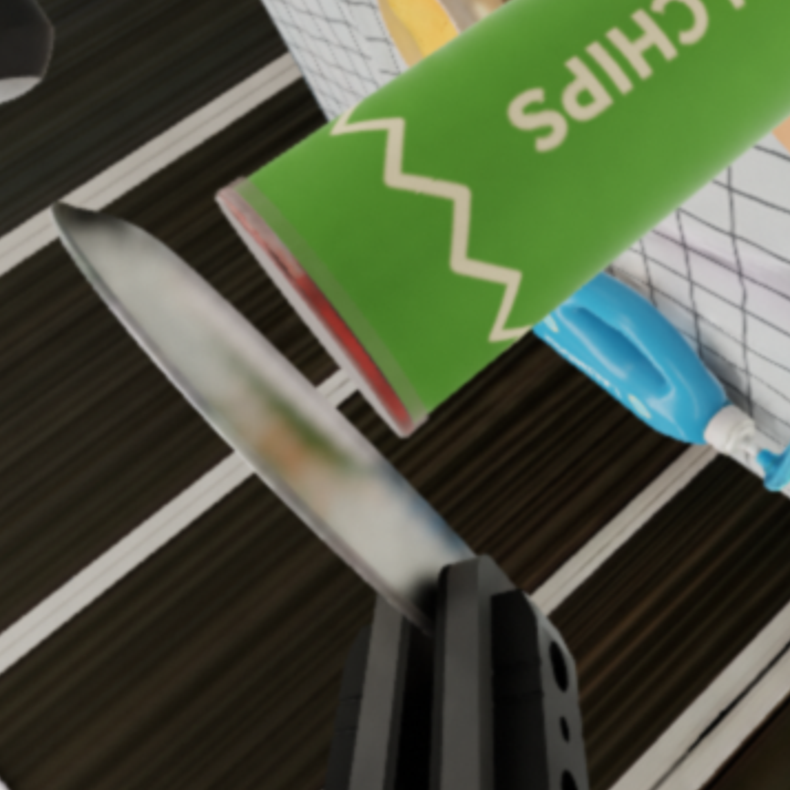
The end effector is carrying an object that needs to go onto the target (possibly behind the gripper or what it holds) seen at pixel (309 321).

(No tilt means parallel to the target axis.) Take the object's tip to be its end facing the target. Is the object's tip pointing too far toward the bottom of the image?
No
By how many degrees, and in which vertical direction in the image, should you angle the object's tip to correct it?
6° down
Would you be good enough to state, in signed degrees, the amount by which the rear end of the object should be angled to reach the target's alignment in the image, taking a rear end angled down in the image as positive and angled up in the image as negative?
-6°
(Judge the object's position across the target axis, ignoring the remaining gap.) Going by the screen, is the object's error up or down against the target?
The error is down on the screen.
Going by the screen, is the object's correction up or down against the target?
The correction is up on the screen.
